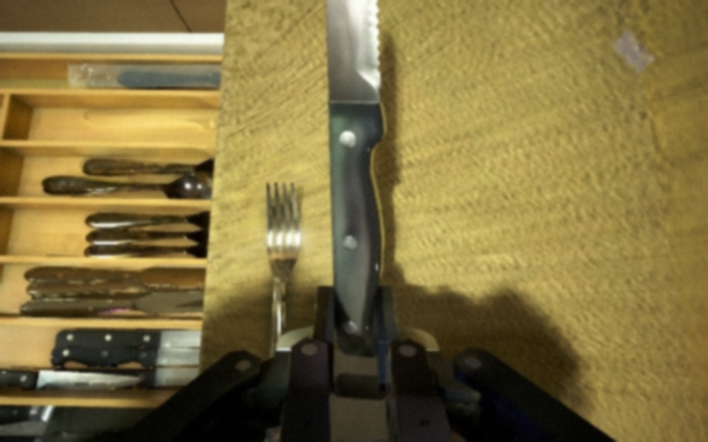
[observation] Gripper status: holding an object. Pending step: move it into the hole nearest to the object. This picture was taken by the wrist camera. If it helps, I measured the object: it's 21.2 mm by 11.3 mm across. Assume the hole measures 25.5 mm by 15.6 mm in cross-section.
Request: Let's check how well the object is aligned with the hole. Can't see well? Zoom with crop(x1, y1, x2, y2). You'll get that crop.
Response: crop(210, 112, 540, 442)
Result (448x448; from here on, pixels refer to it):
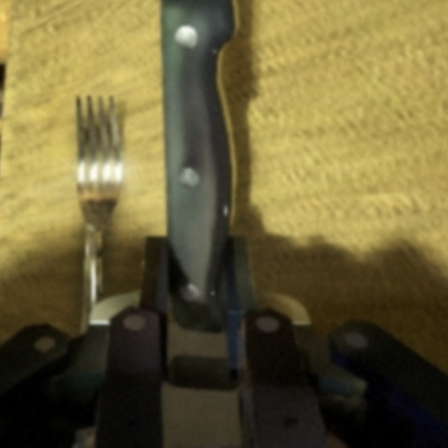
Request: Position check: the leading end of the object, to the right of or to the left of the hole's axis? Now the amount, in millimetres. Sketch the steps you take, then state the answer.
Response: Leading end at (204, 324), hole at (203, 372)
Gap along the axis ≈ 27.0 mm
Pushed straight in, it lands at (206, 387)
Its miss has a component of 2.1 px to the right
Scale that way ≈ 2.86 px/mm
Offset = 2.1 / 2.86 = 0.7 mm
Final answer: 0.7 mm right
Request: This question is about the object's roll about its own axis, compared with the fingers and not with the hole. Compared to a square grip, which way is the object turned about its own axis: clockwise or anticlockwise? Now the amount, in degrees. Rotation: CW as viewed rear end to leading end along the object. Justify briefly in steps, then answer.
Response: Across its leading end, its midline runs from (182, 322) to (226, 326)
Square in the fingers, that would run from (182, 325) to (226, 323)
So it's rolled about 11° clockwise
Final answer: 11° clockwise
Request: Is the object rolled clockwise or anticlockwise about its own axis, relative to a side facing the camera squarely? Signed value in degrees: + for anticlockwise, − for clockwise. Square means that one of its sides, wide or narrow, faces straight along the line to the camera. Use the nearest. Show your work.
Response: Across its leading end, its midline runs from (182, 322) to (226, 326)
Square to the camera, that would run from (182, 324) to (226, 324)
So it's rolled about 9° clockwise
Final answer: -9
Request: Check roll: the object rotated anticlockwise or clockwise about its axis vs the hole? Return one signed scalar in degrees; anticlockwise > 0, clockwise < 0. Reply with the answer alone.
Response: -2
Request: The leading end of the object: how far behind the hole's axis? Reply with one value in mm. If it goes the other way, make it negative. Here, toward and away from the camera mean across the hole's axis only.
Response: -6.9
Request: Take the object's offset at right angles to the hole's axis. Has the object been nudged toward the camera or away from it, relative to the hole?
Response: Toward it
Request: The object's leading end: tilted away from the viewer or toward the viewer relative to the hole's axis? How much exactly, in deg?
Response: 1° away
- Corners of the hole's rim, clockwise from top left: (172, 353), (241, 359), (238, 392), (164, 386)
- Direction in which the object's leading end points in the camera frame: [0.01, 0.92, 0.39]
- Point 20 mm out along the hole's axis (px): (202, 327)
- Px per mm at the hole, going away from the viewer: 2.1
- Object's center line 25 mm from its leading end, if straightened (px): (202, 259)
